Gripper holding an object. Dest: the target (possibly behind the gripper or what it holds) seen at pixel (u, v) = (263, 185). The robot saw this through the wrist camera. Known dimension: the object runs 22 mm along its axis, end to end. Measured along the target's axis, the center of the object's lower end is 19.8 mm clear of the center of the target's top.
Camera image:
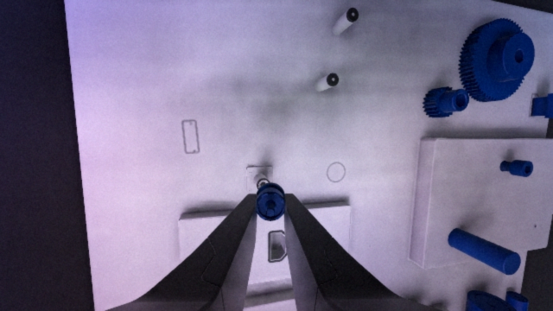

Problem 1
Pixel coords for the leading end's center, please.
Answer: [270, 196]
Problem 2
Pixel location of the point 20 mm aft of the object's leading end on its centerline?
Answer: [270, 211]
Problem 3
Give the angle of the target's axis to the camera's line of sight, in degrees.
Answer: 18°
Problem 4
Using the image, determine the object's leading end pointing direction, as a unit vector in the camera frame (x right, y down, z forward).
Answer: [-0.03, -0.11, 0.99]
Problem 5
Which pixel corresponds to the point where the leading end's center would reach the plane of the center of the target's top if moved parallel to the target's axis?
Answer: [263, 186]
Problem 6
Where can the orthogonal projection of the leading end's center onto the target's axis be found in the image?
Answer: [270, 195]
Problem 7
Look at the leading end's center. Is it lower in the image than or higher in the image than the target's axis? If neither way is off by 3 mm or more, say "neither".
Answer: neither
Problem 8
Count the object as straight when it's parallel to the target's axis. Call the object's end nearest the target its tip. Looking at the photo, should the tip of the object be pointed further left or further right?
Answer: It should be pointed further left.
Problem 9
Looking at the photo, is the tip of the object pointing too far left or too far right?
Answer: It's pointing too far right.
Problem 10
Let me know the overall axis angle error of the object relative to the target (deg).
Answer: 12°
